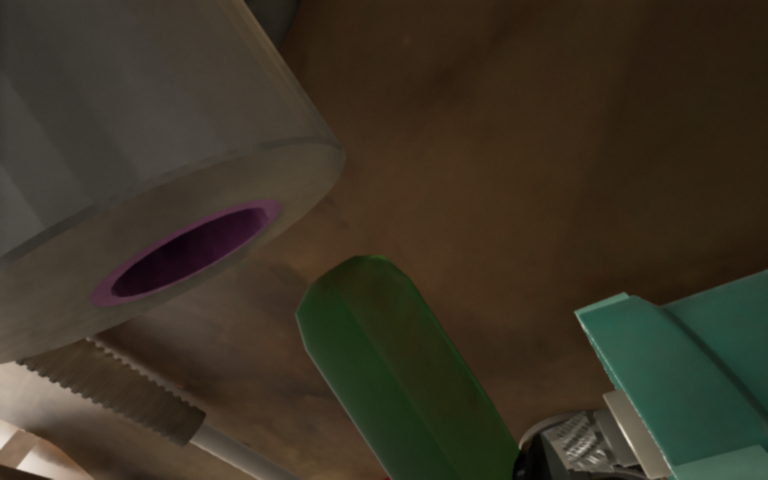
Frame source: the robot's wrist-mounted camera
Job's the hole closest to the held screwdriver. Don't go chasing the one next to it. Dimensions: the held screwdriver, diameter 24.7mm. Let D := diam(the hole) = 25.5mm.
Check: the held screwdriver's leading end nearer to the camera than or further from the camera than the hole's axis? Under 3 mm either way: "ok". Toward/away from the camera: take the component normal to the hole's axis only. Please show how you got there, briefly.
Leading end at [332, 270], hole at [201, 251]
Gap along the axis ≈ 14.8 mm
Pushed straight in, it lands at [291, 210]
Its miss has a component of 10.4 px further from the camera
Scale that way ≈ 1.25 px/mm
Offset = 10.4 / 1.25 = 8.3 mm
Final answer: Further
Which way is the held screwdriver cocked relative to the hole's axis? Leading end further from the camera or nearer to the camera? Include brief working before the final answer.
If it were straight, the held screwdriver would be seen about 90° from end-on
It's seen about 85° from end-on
Its back end leans 90 - 85 = 5° nearer to the camera, so its leading end points further from the camera
Final answer: Further
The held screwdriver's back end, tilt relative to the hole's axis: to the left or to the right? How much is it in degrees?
Left, 2°
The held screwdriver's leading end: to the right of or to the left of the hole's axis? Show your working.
Leading end at [332, 270], hole at [201, 251]
Gap along the axis ≈ 14.8 mm
Pushed straight in, it lands at [291, 210]
Its miss has a component of 96.8 px to the right
Scale that way ≈ 5.72 px/mm
Offset = 96.8 / 5.72 = 16.9 mm
Final answer: Right
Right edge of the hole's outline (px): [270, 211]
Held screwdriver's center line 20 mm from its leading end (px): [386, 354]
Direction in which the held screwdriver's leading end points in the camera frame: [-0.55, -0.83, 0.07]
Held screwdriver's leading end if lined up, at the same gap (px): [252, 325]
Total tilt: 5°
